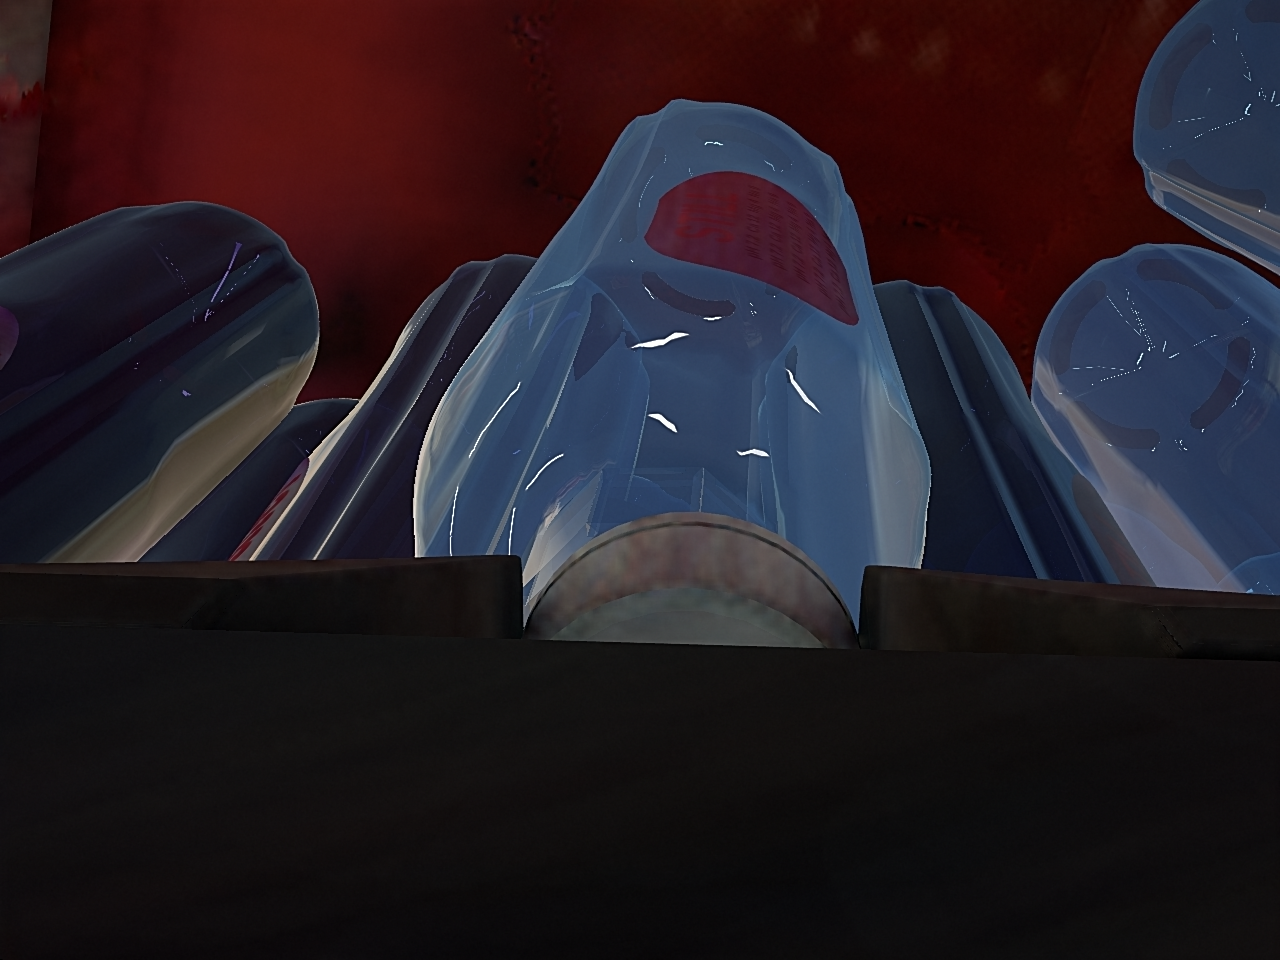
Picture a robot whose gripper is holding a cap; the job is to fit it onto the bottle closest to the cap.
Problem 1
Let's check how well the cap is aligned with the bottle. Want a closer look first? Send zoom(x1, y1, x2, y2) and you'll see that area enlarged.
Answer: zoom(360, 270, 1050, 960)
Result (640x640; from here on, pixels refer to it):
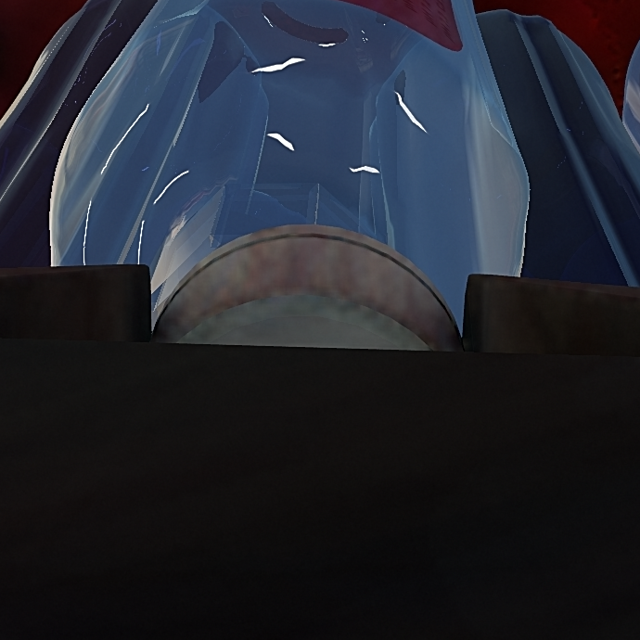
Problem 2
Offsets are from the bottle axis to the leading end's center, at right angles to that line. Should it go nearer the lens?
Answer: Yes
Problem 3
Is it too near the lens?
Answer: No
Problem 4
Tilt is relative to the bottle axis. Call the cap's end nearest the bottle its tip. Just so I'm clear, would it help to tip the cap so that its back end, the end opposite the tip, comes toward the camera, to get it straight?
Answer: No
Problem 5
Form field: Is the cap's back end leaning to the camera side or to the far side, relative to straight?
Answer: The back end leans 4° to the camera side.
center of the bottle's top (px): (266, 348)
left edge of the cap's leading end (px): (148, 355)
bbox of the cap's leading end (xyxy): [148, 223, 465, 518]
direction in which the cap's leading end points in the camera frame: [0.05, -0.26, 0.96]
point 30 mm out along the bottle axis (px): (241, 509)
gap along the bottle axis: 2.4 mm
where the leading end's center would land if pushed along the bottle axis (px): (307, 364)
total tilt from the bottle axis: 5 deg
